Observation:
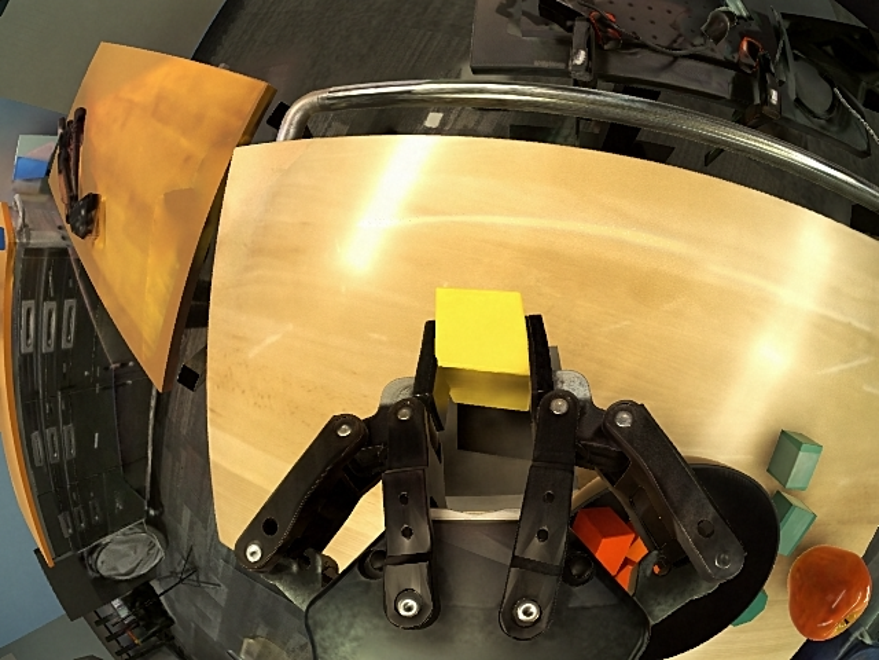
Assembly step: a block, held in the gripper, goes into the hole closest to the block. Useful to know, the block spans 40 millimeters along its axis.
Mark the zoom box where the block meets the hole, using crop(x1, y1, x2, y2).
crop(370, 250, 610, 490)
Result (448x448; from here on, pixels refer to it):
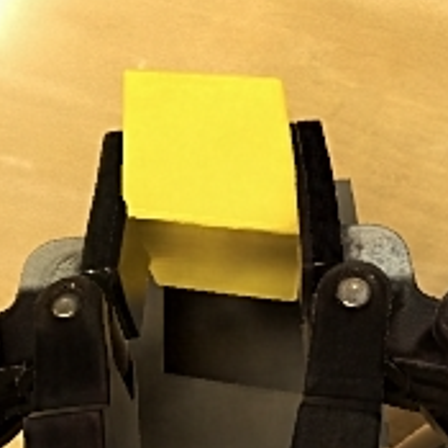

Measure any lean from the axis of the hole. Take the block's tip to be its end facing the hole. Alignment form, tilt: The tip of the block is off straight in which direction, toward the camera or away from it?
The tip is off straight by 8° away from the camera.

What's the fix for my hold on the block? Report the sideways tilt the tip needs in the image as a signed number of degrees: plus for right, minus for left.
-5°

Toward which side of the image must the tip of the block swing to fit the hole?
Left

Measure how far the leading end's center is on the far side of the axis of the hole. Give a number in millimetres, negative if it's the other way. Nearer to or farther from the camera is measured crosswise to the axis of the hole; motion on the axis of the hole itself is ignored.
19

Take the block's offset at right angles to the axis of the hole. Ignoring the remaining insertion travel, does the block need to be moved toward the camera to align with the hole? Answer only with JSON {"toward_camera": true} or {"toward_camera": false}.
{"toward_camera": true}
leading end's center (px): [222, 227]
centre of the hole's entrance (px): [235, 312]
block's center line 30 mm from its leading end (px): [210, 167]
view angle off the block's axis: 24 degrees
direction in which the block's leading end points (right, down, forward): [0.19, 0.49, 0.85]
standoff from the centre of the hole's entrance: 6 mm
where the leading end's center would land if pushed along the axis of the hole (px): [222, 240]
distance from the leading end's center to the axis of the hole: 19 mm
